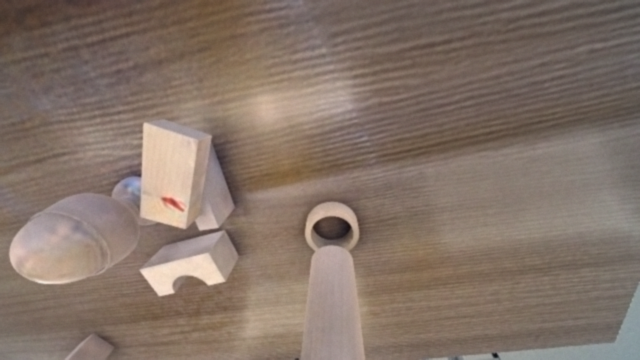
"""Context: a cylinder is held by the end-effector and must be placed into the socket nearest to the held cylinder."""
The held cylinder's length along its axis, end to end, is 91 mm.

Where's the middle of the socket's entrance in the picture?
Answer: (331, 234)

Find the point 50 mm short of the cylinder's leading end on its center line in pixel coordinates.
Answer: (332, 330)

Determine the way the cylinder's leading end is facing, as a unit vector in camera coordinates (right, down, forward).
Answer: [0.05, -0.40, 0.92]

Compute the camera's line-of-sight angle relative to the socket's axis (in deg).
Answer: 36°

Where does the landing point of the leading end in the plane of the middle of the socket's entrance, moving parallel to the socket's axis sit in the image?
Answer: (331, 248)

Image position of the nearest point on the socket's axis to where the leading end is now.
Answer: (332, 247)

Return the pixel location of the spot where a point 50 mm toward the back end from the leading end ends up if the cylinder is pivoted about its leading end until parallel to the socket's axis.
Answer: (333, 329)

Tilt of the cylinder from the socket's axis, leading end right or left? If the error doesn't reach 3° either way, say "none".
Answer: none

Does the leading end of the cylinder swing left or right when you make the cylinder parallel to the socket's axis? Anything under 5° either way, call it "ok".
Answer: ok

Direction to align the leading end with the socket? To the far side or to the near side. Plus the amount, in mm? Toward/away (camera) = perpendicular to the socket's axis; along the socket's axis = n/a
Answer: Near side, 13.5 mm
